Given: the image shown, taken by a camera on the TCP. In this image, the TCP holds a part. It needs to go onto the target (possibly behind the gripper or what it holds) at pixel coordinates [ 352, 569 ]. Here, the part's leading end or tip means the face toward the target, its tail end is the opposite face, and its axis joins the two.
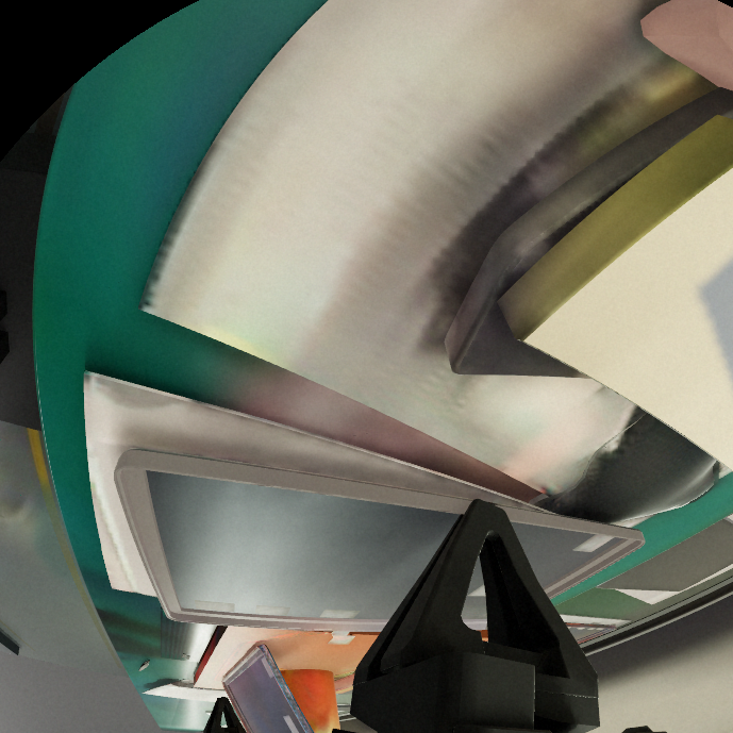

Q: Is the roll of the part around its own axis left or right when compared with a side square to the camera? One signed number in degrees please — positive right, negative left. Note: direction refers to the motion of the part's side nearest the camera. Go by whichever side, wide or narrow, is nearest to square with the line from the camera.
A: 23
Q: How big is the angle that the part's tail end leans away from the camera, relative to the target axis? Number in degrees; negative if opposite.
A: 1
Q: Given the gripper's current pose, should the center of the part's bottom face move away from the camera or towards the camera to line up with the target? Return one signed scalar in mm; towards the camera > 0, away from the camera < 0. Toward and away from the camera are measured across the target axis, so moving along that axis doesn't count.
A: -21.0
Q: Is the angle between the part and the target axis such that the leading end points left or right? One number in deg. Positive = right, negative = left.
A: 0
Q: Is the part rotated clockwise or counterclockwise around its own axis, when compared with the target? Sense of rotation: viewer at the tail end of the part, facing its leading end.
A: Counterclockwise
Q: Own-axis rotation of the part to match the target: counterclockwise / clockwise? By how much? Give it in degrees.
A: Clockwise, 9 degrees
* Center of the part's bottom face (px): x=388, y=577
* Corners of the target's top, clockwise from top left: x=77, y=371, x=622, y=536, x=450, y=626, x=111, y=588
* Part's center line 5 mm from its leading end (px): x=388, y=585
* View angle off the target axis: 66 degrees
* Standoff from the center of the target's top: 15.6 mm
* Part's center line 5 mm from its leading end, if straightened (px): x=389, y=585
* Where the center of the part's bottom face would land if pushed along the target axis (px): x=385, y=551
